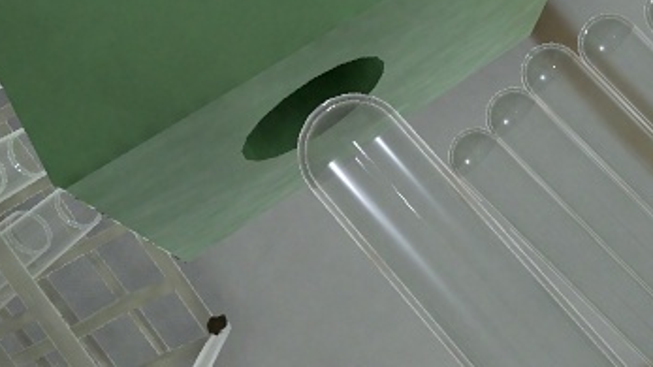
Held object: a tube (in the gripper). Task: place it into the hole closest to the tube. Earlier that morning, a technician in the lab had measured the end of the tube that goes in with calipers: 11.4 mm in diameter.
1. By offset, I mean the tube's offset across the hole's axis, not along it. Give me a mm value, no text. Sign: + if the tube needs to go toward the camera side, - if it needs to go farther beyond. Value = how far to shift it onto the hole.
-2.5
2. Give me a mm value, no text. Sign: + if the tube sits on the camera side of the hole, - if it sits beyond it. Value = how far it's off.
2.5
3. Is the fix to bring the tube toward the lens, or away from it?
Away from the lens, 2.5 mm.
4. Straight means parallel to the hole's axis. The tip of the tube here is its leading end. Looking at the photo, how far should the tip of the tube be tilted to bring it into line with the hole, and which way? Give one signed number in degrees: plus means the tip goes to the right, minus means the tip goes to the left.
6.6°
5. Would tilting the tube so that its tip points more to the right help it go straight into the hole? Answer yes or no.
yes
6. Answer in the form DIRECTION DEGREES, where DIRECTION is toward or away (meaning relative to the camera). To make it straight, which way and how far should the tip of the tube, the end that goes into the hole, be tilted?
away 6.6
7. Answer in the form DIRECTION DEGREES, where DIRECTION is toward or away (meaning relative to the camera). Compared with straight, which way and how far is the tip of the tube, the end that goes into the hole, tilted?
toward 6.6
